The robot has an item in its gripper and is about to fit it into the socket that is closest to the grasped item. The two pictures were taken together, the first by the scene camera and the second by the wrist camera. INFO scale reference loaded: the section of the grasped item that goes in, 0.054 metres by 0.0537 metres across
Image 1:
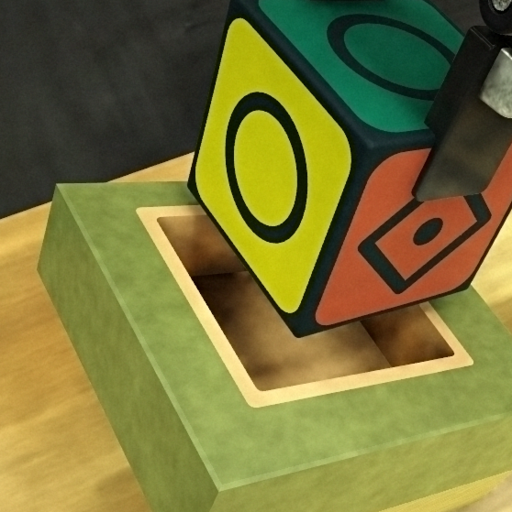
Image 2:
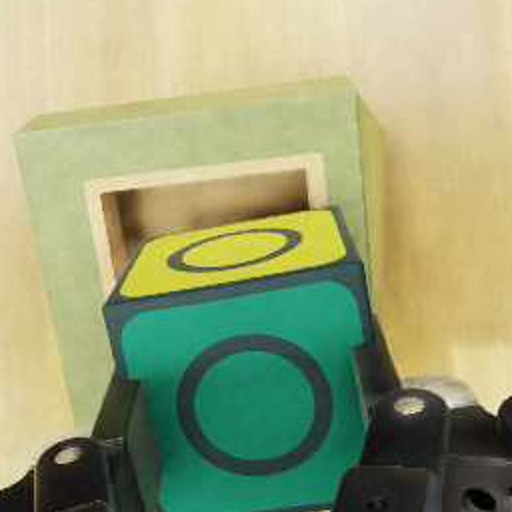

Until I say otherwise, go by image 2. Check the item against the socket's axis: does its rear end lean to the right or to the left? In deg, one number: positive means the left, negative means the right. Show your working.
Leading end at [256, 315]
50 mm back along its center line: [252, 396]
If it were straight, that would be at [260, 416]
The difference has a component of 8.4 px to the left
At about 4.75 px/mm, that's 8.4 / 4.75 = 1.8 mm
Its rear end leans asin(1.8 / 50) = 2° that way, so its leading end points to the right
Final answer: 2

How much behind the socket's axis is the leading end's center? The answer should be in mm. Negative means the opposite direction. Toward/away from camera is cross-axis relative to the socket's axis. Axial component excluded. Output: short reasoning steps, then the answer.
Image 2: leading end at [256, 315], socket at [216, 278]
Image 1: leading end at [329, 239], socket at [308, 287]
Let g be the gap along the axis, d the offset away from image 2's camera, and s the offset to the right in image 2
s ≈ 11.2 mm
In image 2 it looks 9.0 mm out along the axis: 0.38 g + 0.92 d - 0.06 s = 9.0
In image 1 it looks 13.0 mm out along the axis: 0.8 g + 0.36 d + 0.49 s = 13.0
Solving: g = 5.7 mm, d = 8.1 mm
Final answer: 8.1

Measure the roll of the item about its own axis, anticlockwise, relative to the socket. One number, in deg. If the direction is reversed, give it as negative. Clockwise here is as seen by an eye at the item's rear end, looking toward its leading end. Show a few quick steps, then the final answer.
Across its leading end, its midline runs from [160, 330] to [355, 299]
Matched to the socket, that would run from [159, 324] to [356, 305]
So it's rolled about 4° anticlockwise
Final answer: 4

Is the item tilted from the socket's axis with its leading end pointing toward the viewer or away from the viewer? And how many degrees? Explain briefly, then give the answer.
If it were straight, the item would be seen about 25° from end-on
It's seen about 20° from end-on
Its rear end leans 25 - 20 = 5° toward the viewer, so its leading end points away from the viewer
Final answer: Away, 5°

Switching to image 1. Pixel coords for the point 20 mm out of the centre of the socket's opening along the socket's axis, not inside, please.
[337, 224]

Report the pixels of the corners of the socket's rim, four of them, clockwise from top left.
[154, 216], [345, 208], [457, 355], [258, 392]

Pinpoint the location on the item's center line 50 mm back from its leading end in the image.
[392, 71]

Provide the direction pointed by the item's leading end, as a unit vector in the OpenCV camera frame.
[-0.33, 0.69, 0.64]

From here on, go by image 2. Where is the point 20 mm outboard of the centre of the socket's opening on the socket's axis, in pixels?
[214, 308]

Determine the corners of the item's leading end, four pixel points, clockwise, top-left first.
[140, 238], [340, 203], [370, 390], [180, 418]

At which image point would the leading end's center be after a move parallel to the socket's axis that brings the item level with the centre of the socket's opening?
[256, 306]

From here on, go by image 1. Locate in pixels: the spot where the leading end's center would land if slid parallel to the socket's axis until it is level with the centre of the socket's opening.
[321, 257]

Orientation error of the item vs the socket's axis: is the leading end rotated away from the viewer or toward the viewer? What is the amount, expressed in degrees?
Away, 5°

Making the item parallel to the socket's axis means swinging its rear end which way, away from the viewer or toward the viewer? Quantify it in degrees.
Away, 5°

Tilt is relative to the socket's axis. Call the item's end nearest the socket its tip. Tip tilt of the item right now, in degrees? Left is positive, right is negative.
-3°

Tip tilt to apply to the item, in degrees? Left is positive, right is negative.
+3°

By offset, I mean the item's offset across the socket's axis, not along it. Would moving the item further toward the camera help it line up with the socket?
Yes
